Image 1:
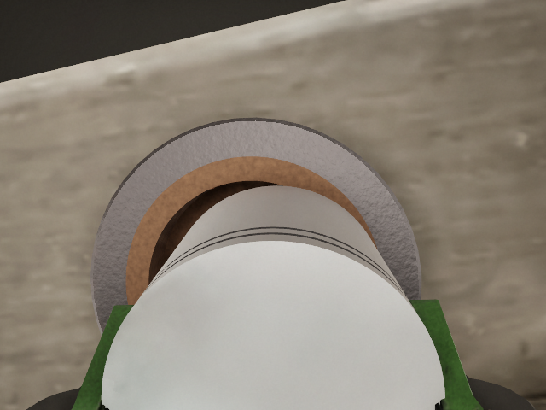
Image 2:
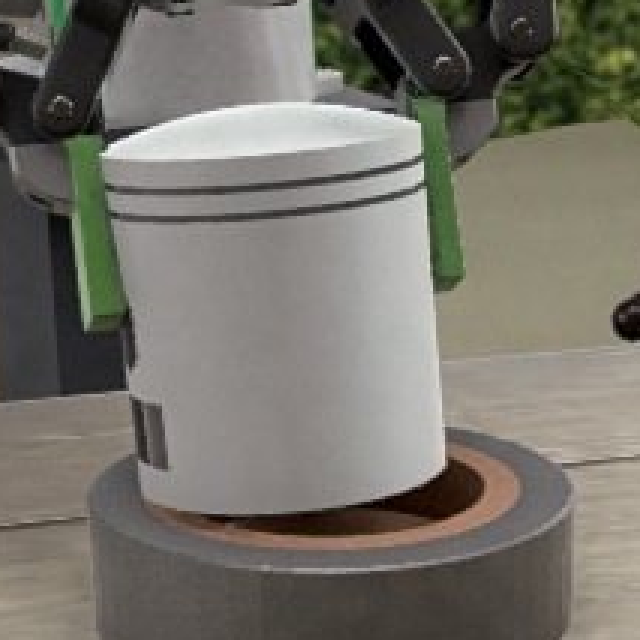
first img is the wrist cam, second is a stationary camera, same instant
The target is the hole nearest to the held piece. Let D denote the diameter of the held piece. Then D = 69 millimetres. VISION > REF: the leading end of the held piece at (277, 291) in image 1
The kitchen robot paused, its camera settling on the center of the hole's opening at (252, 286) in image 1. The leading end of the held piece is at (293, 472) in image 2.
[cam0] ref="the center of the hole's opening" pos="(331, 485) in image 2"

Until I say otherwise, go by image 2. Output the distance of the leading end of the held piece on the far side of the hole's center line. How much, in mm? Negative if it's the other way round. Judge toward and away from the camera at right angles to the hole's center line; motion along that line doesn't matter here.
-0.7
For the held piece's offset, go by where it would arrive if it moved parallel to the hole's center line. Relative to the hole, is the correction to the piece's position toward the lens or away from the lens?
Away from the lens
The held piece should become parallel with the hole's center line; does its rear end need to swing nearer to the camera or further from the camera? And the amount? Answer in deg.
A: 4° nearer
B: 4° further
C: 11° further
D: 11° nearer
A
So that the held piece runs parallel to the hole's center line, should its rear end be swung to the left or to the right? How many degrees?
Right, 4°
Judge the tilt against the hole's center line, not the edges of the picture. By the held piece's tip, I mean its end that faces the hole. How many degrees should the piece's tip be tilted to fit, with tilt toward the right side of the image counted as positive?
-4°
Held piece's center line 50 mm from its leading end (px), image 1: (274, 357)
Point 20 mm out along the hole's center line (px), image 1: (244, 302)
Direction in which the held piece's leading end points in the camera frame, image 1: [0.02, -0.18, 0.98]
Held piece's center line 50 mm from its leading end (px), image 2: (270, 249)
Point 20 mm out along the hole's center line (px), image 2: (330, 400)
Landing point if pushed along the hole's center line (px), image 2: (294, 487)
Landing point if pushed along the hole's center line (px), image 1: (277, 288)
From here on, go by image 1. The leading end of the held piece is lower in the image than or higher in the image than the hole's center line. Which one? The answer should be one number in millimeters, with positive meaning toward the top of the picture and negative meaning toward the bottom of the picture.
-0.5
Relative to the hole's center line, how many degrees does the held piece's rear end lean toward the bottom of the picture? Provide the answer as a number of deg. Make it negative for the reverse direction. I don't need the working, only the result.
4
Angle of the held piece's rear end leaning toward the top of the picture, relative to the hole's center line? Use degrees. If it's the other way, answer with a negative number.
-4
